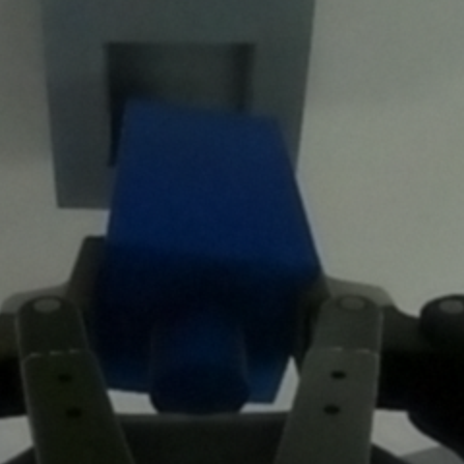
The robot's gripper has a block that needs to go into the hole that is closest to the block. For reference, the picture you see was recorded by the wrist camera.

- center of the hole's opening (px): [178, 108]
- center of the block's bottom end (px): [192, 174]
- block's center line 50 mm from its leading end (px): [195, 278]
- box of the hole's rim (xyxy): [102, 41, 256, 168]
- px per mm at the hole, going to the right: 2.9
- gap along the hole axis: 39.1 mm
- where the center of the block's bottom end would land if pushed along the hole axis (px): [188, 108]
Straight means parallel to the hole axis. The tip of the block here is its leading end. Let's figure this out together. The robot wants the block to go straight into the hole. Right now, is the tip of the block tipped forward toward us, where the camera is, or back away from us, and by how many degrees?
Back away from us, 6 degrees.
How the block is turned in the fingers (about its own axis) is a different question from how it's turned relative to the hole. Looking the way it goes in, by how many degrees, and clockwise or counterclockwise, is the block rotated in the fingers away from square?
It's rotated 9° clockwise away from square.
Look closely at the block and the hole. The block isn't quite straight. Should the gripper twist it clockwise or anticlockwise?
anticlockwise
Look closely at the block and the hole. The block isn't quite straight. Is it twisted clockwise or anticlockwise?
clockwise
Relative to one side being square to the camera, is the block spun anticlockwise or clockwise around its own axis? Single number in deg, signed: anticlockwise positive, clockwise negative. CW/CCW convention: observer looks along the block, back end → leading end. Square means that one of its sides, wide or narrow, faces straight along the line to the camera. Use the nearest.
-11
